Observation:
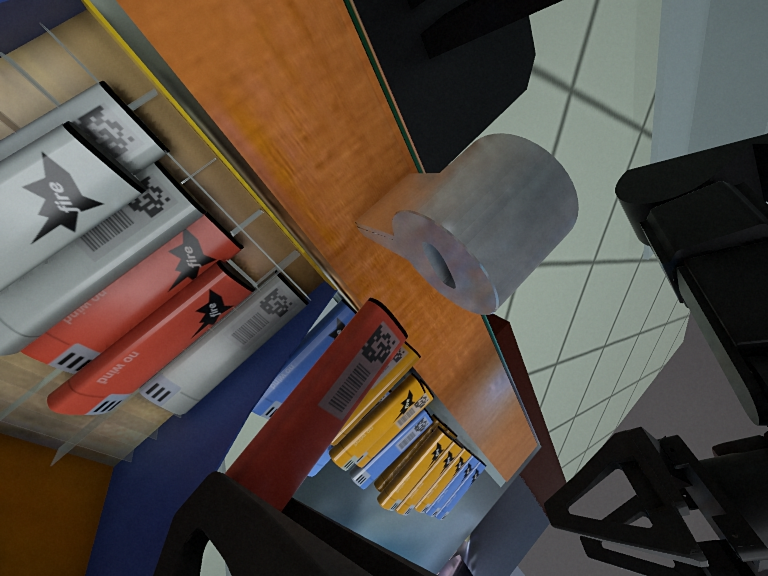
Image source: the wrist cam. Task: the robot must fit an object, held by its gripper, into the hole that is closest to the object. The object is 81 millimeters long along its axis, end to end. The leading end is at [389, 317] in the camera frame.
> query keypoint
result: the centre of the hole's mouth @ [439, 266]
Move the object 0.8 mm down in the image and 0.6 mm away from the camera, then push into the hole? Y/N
No. That move goes the wrong way. Swing the object's rear end 8 deg up in the image and 8 deg away from the camera, pivoting on its leading end. Move the object 0.8 mm up in the image and 0.6 mm away from the camera. Then guide it straight in.
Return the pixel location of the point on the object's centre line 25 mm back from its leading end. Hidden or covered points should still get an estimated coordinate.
[348, 371]
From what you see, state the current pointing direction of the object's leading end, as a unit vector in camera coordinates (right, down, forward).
[0.60, -0.74, 0.31]
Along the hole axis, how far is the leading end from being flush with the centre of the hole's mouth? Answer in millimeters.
28.8 mm
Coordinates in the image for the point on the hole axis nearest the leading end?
[388, 316]
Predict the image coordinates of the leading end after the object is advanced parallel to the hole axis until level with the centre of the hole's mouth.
[441, 267]
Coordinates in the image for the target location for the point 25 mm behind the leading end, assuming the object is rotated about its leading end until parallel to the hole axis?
[341, 365]
